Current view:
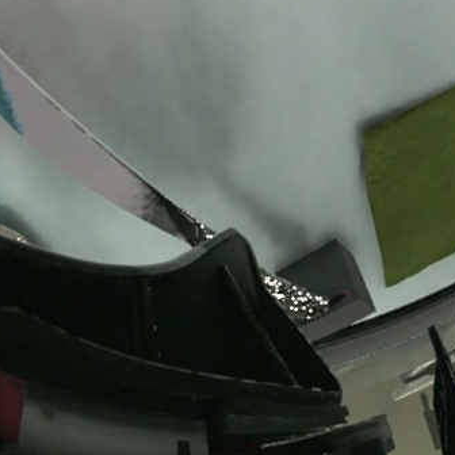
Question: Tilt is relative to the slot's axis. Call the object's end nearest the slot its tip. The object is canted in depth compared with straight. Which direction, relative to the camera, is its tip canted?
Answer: Toward the camera
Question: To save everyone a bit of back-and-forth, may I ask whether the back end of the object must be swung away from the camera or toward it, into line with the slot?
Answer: Toward
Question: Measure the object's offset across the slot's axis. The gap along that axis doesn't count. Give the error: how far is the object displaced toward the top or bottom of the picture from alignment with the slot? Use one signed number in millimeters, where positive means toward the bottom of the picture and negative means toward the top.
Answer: +7.5 mm
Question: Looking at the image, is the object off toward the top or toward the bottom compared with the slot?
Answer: It's off toward the bottom of the image.
